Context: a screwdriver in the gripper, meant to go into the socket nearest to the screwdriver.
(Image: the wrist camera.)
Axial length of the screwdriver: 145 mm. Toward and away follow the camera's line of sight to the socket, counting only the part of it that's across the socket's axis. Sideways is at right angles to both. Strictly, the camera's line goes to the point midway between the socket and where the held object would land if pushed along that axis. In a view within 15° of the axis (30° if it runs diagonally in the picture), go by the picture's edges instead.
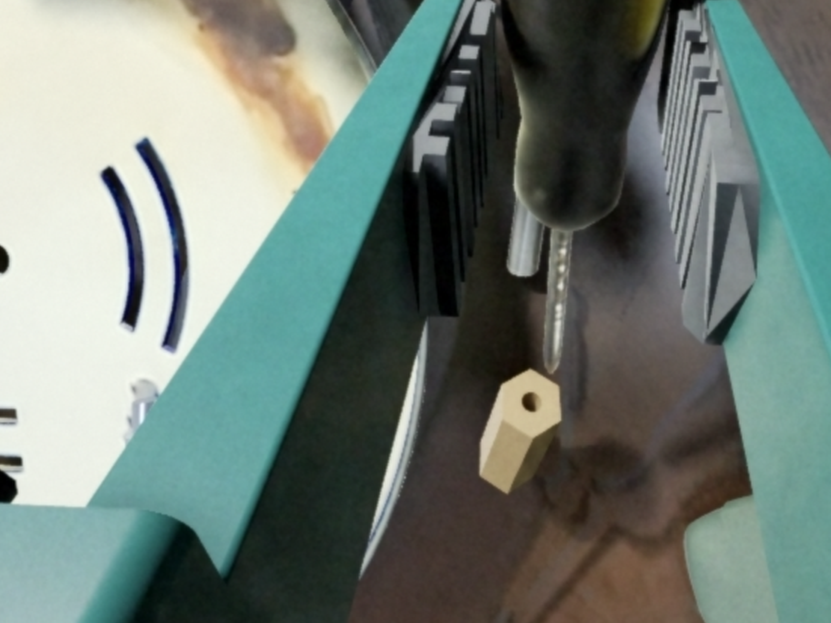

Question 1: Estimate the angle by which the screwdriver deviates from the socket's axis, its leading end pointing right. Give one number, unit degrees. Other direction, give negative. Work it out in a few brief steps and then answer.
Leading end at (550, 371)
50 mm back along its center line: (566, 227)
If it were straight, that would be at (608, 239)
The difference has a component of 44.0 px left
At about 5.15 px/mm, that's 44.0 / 5.15 = 8.5 mm
Its back end leans asin(8.5 / 50) = 10° that way, so its leading end points right
Answer: 10

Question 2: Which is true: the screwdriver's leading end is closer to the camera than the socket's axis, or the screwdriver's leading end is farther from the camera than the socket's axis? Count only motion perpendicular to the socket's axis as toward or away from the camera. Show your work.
Leading end at (550, 371), socket at (531, 402)
Gap along the axis ≈ 11.1 mm
Pushed straight in, it lands at (540, 394)
Its miss has a component of 11.2 px farther from the camera
Scale that way ≈ 3.99 px/mm
Offset = 11.2 / 3.99 = 2.8 mm
Answer: farther

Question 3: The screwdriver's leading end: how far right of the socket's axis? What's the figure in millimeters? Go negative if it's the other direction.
1.2
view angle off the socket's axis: 28 deg
